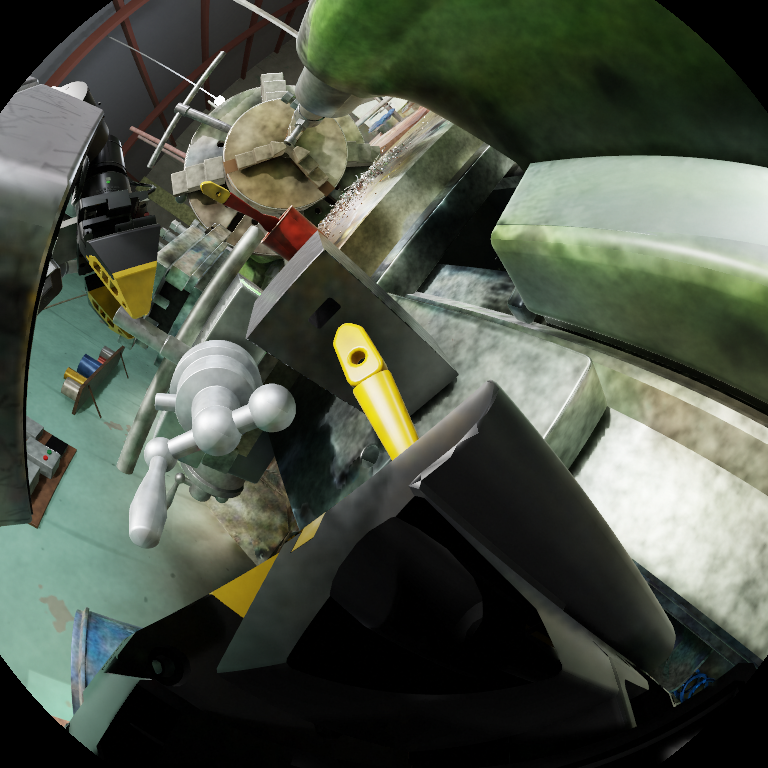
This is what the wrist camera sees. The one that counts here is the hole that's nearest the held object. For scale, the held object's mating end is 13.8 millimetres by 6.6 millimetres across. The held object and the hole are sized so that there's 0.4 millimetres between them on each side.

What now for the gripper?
Tilt the held object's rear end 8° left and 17° closer to the camera, pivoting on its leading end. Roll it 16° counterclockwise, as seen from its rear end. Move the held object 6.5 mm left and 0.6 mm farther from the camera. Then guide it straight in.

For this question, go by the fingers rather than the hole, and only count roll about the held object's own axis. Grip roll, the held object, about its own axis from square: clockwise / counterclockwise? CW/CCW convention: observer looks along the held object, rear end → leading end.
clockwise

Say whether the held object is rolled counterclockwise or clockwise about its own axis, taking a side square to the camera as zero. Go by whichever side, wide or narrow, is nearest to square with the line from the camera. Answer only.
counterclockwise
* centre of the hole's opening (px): (324, 313)
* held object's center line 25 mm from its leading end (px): (369, 378)
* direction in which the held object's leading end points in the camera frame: [-0.40, -0.76, 0.51]
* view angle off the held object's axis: 47°
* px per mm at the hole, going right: 2.3
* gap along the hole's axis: 18.5 mm
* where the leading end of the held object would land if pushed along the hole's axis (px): (338, 308)
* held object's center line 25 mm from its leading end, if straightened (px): (356, 365)
